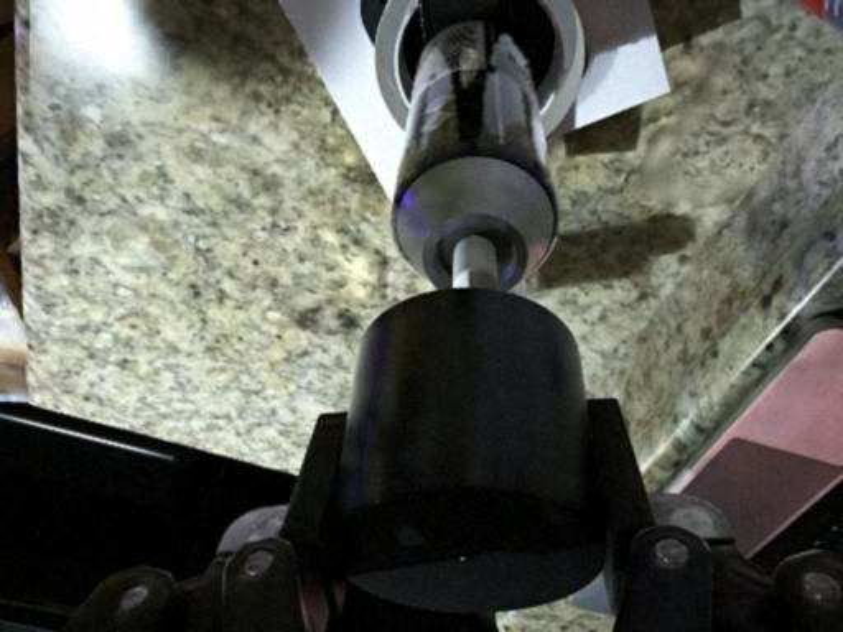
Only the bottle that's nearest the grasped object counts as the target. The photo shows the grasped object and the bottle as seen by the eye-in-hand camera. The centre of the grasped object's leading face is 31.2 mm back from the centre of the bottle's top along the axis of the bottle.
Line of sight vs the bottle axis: 37°
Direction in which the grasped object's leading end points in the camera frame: [0.05, -0.71, 0.70]
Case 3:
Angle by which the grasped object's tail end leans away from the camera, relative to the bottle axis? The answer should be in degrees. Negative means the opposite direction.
7
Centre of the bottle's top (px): [474, 288]
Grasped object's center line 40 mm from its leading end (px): [467, 528]
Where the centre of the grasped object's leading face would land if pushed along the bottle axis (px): [467, 287]
